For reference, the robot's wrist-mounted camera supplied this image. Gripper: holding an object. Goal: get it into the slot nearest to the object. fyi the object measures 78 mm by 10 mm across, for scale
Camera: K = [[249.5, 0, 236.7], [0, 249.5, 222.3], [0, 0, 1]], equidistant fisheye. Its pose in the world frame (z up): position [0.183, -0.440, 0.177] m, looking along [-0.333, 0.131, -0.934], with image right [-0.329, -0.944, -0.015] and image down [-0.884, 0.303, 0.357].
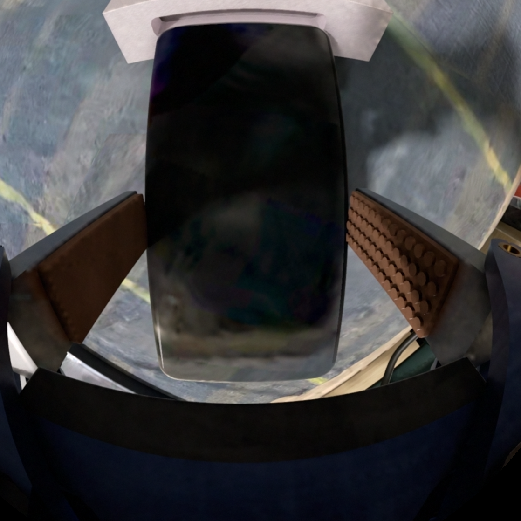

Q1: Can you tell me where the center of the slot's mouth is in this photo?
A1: (238, 19)

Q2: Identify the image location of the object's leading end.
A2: (243, 25)

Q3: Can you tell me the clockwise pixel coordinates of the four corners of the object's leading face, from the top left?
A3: (165, 25), (320, 24), (316, 35), (170, 36)

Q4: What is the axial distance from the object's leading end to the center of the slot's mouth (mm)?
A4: 1.8

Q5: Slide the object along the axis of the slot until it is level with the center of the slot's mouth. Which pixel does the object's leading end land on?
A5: (243, 23)

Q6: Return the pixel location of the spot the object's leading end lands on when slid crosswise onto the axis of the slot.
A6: (239, 21)

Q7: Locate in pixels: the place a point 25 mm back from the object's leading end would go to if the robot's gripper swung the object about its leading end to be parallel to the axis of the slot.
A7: (245, 58)

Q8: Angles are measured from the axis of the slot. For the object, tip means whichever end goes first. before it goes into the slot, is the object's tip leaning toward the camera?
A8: yes

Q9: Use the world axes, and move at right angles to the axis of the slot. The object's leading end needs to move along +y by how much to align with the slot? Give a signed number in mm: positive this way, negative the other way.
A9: +1.4

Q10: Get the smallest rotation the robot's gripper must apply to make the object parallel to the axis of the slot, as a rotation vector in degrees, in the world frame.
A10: [5, 13, 1]

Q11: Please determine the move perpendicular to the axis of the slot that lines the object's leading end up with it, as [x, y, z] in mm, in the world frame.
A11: [1.9, 1.4, 2.2]

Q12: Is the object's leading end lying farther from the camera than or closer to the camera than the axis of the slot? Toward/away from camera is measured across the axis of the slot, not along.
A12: Farther

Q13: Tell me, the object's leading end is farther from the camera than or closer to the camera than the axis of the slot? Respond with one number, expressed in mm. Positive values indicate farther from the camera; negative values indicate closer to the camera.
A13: +2.6

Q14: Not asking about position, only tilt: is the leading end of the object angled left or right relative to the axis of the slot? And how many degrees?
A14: 1.1 degrees right

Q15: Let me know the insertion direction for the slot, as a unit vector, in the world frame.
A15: [0.81, -0.25, -0.54]
